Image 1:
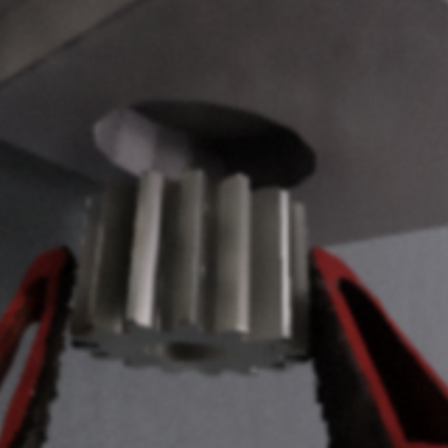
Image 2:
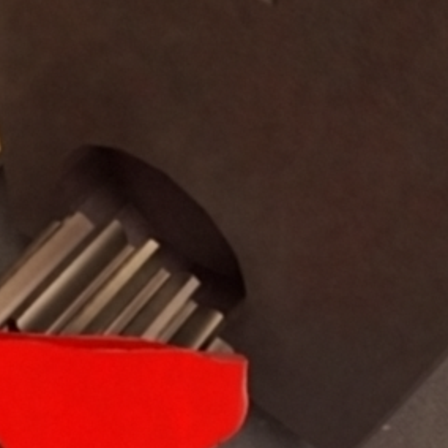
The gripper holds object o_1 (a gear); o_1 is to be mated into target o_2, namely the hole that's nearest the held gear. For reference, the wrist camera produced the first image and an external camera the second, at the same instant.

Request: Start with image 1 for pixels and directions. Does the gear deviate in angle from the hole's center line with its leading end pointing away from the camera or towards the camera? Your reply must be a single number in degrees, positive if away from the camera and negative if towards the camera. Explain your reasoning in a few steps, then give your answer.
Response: If it were straight, the gear would be seen about 71° from end-on
It's seen about 70° from end-on
Its rear end leans 71 - 70 = 1° towards the camera, so its leading end points away from the camera
Answer: 1
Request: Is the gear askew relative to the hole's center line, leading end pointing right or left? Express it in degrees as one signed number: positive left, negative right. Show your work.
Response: Leading end at [196, 212]
20 mm back along its center line: [190, 321]
If it were straight, that would be at [181, 320]
The difference has a component of 9.0 px right
At about 5.59 px/mm, that's 9.0 / 5.59 = 1.6 mm
Its rear end leans asin(1.6 / 20) = 5° that way, so its leading end points left
Answer: 5
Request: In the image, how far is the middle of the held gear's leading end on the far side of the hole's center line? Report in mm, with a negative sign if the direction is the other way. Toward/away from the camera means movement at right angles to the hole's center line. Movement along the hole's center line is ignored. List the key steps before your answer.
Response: Image 1: leading end at [196, 212], hole at [203, 153]
Image 2: leading end at [136, 302], hole at [149, 239]
Let g be the gap along the axis, d the offset away from image 1's camera, and s the offset to the right in image 1
s ≈ 0.2 mm
In image 1 it looks 11.4 mm out along the axis: 0.92 g + 0.4 d = 11.4
In image 2 it looks 6.4 mm across the axis (right is positive): 0.86 d + 0.52 s = 6.4
Solving: g = 9.2 mm, d = 7.3 mm
Answer: 7.3
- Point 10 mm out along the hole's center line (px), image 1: [196, 203]
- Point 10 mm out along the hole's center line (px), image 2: [114, 275]
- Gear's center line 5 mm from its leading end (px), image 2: [120, 320]
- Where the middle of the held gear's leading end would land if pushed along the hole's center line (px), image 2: [167, 269]
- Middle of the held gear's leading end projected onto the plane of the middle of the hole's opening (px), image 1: [202, 168]
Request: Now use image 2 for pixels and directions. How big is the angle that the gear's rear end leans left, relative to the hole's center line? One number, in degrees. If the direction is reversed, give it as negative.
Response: -1
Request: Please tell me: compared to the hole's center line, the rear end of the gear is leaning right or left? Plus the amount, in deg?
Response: Right, 1°
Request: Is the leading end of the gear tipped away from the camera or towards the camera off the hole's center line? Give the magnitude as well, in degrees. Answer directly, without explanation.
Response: Away, 5°
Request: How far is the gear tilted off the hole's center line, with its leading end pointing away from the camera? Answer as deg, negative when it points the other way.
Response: 5
